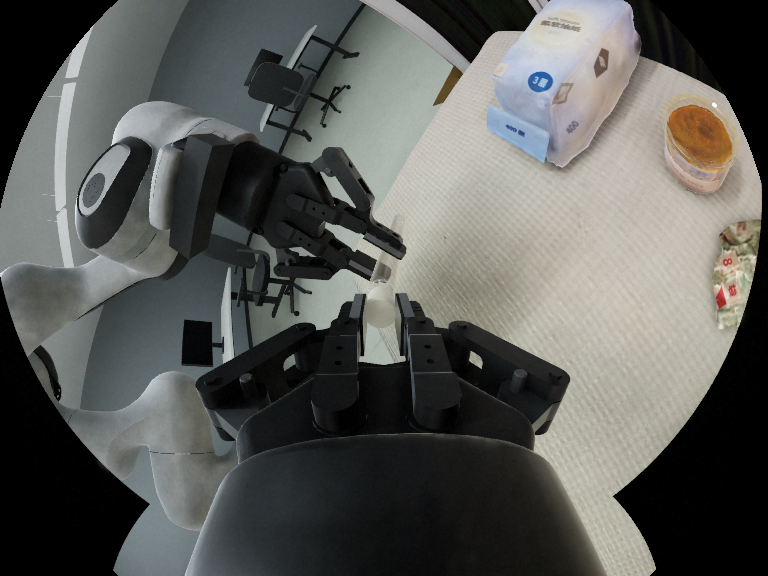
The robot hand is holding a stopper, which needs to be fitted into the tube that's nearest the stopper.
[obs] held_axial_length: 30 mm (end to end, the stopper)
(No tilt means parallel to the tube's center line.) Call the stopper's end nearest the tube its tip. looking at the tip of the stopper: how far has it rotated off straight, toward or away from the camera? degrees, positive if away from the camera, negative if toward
+13°
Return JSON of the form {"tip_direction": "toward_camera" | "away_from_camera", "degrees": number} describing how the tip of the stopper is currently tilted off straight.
{"tip_direction": "away_from_camera", "degrees": 13}
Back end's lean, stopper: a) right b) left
a
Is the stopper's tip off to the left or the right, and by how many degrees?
The left, 5°
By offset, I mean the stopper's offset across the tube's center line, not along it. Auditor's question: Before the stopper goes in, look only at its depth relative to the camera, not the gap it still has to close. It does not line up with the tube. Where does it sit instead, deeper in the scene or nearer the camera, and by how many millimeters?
Deeper in the scene, 1.6 mm
